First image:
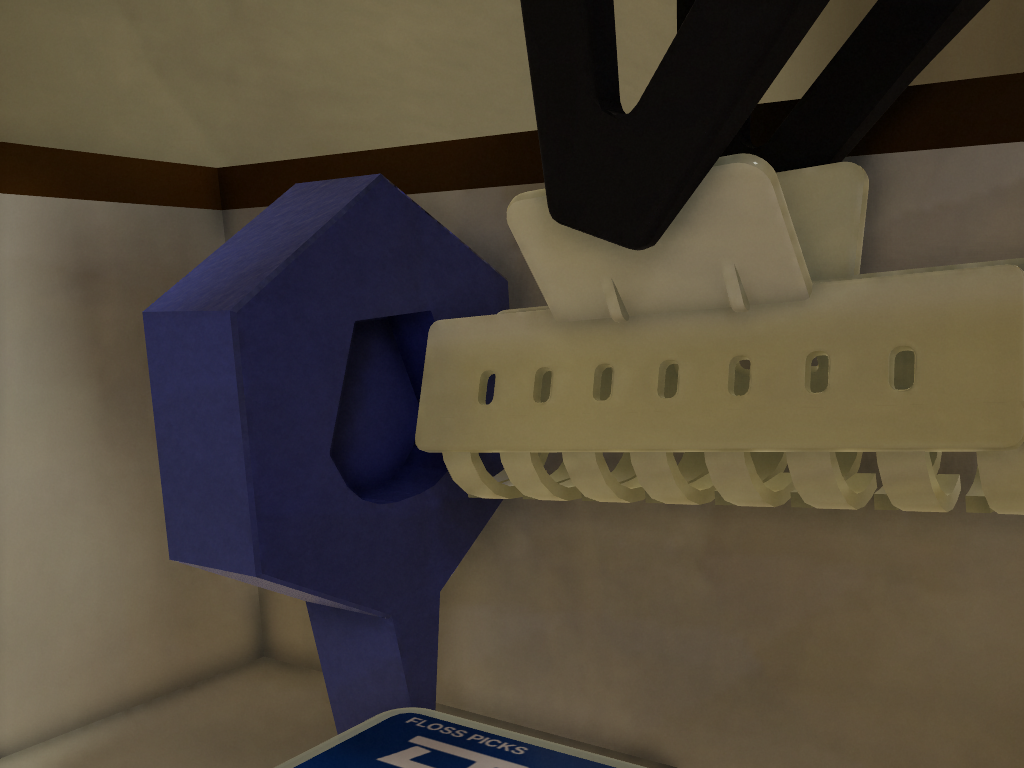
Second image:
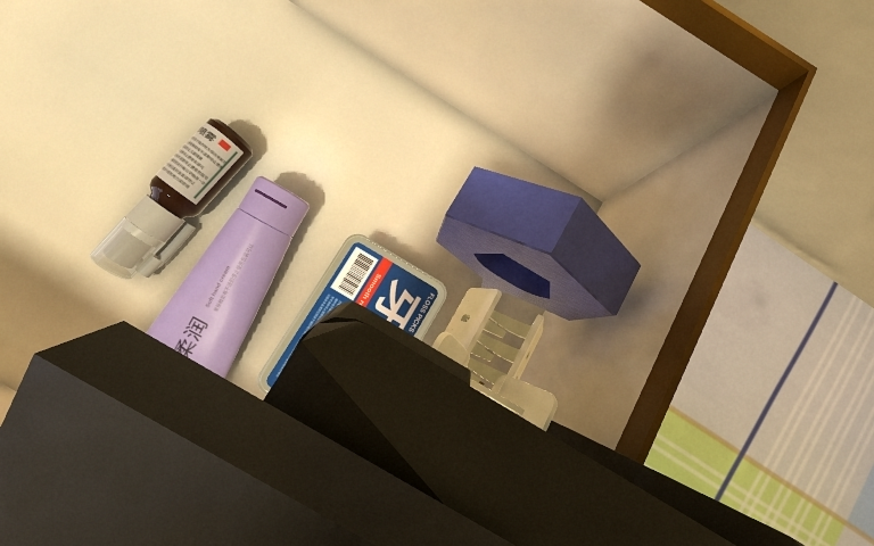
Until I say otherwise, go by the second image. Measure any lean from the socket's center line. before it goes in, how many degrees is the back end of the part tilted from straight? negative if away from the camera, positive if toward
+4°

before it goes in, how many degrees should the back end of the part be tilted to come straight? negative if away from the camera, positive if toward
-4°

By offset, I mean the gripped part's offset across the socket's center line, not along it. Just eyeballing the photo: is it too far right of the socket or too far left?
It's too far right.
